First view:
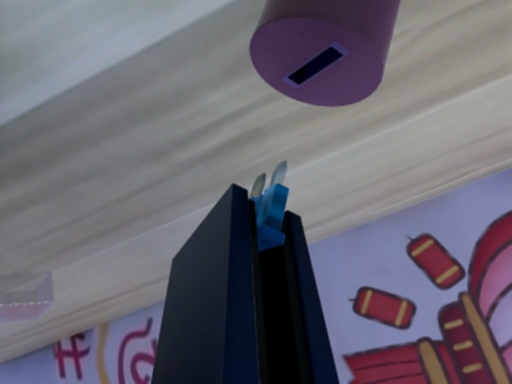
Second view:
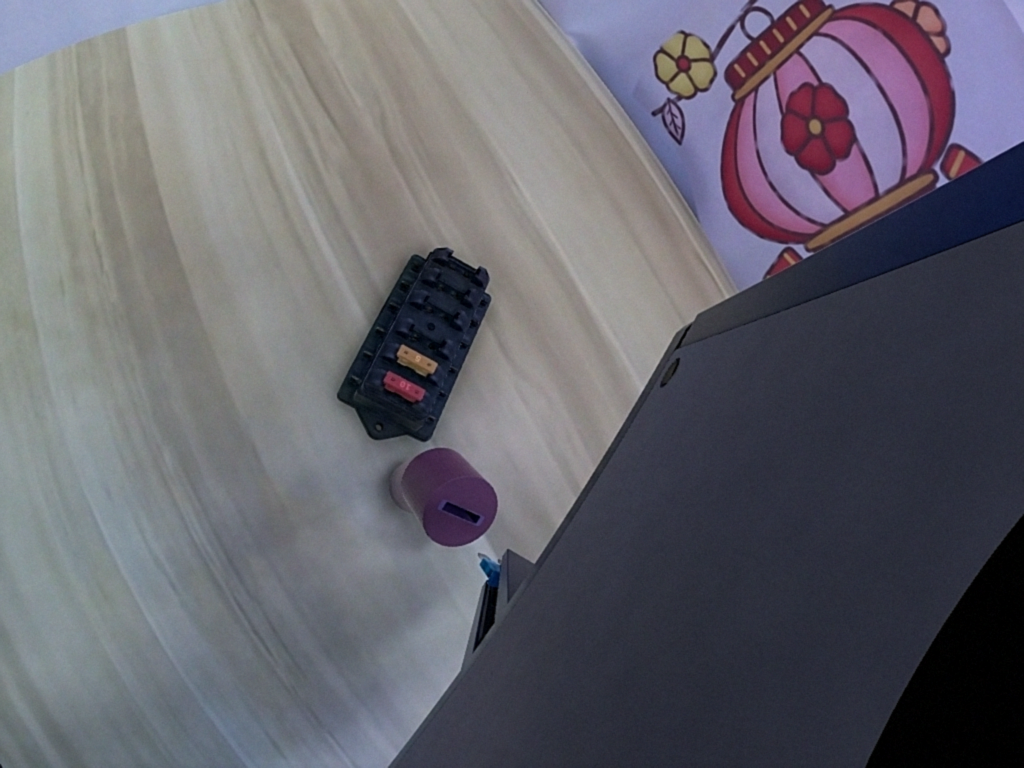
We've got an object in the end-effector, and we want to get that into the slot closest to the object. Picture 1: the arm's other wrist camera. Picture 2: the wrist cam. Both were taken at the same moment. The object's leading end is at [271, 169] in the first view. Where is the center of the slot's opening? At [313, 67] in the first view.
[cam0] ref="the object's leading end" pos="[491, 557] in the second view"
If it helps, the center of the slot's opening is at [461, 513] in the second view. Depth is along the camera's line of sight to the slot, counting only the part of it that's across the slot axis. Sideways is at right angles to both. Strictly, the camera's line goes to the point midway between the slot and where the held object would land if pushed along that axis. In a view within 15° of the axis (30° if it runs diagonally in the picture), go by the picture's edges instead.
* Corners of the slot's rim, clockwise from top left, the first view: [286, 77], [330, 46], [344, 55], [299, 85]
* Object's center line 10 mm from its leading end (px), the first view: [260, 209]
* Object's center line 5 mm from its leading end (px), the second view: [497, 564]
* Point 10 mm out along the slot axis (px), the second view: [471, 525]
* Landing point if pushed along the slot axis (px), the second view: [460, 518]
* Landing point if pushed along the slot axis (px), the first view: [304, 63]
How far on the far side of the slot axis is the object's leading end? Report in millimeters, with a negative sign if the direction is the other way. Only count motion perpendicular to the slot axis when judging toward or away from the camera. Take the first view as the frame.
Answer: -0.3
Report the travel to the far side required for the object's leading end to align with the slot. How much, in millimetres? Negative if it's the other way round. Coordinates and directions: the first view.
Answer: 0.3
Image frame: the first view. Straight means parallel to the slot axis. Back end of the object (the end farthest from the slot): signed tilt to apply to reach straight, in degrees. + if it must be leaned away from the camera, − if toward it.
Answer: 2°
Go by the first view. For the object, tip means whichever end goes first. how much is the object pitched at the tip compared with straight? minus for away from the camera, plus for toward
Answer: -2°
